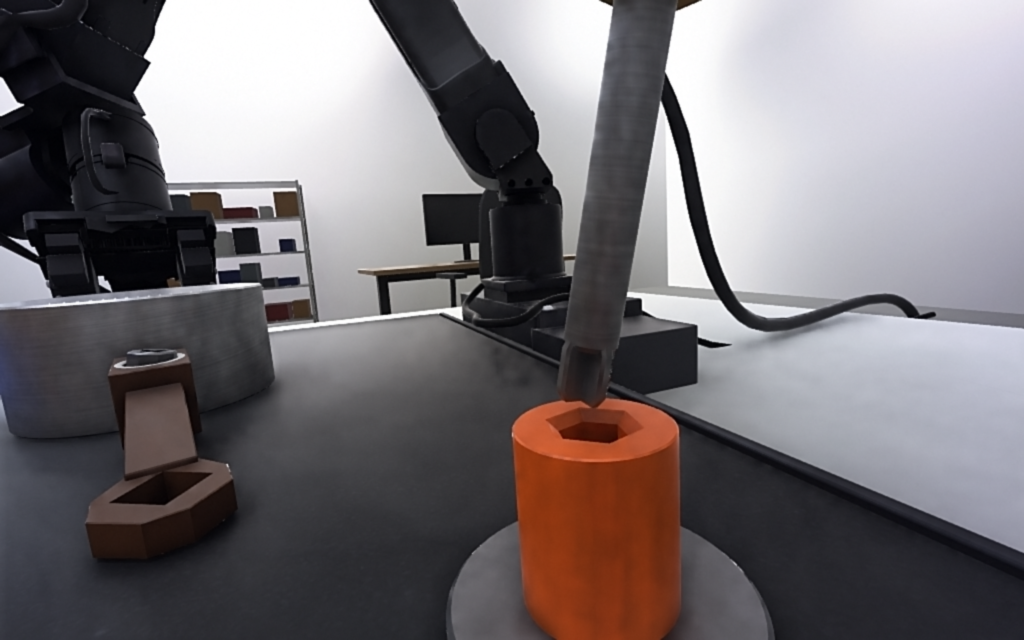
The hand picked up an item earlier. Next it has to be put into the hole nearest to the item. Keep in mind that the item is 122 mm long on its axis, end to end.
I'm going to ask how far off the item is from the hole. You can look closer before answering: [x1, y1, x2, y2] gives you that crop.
[420, 200, 710, 490]
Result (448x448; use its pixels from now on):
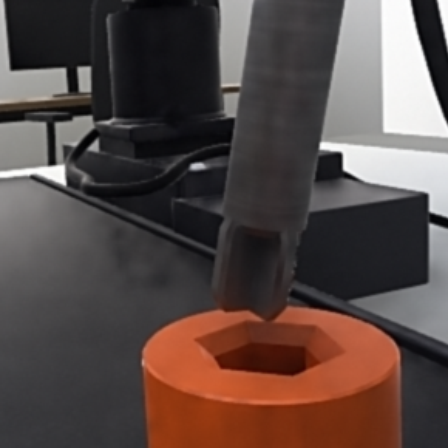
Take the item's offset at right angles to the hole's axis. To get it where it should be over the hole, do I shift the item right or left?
right
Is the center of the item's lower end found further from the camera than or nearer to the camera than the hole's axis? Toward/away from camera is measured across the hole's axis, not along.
Nearer
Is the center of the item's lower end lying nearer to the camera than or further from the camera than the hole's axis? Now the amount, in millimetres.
1.2 mm nearer
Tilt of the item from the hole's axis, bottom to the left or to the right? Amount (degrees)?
11.0° left
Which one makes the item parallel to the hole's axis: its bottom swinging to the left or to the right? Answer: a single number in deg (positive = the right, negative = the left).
+11.0
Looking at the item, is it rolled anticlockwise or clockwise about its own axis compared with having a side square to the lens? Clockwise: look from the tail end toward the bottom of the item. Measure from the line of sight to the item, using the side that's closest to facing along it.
Clockwise
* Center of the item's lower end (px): [249, 308]
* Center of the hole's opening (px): [267, 345]
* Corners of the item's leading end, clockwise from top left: [221, 290], [286, 304], [280, 327], [209, 311]
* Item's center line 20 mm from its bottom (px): [278, 127]
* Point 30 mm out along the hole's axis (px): [256, 74]
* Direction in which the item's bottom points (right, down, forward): [-0.12, 0.97, 0.20]
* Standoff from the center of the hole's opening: 4.8 mm
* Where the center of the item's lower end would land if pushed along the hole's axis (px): [251, 349]
